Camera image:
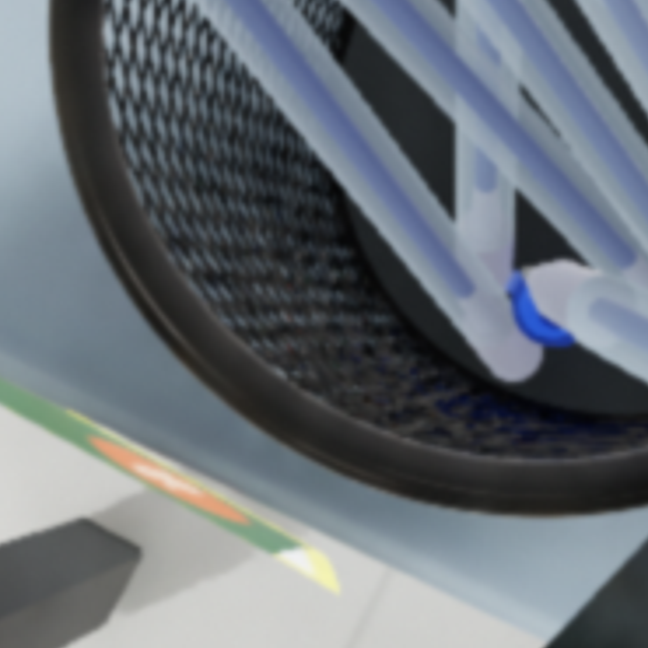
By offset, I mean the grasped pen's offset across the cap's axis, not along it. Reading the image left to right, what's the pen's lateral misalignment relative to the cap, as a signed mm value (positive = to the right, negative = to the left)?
-2.8 mm
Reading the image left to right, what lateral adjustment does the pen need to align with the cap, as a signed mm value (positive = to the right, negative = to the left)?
+2.8 mm
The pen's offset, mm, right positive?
-2.8 mm
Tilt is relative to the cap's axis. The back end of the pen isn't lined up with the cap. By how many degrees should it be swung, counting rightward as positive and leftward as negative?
-21°
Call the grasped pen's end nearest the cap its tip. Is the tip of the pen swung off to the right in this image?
No.
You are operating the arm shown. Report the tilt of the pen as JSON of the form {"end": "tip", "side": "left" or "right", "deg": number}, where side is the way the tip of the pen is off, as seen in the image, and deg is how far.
{"end": "tip", "side": "left", "deg": 21}
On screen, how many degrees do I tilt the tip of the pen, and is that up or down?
11°, down
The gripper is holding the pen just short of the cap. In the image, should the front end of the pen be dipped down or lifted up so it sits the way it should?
down
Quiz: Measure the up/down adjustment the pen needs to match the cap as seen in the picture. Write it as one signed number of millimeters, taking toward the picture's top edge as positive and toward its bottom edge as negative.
-3.5 mm
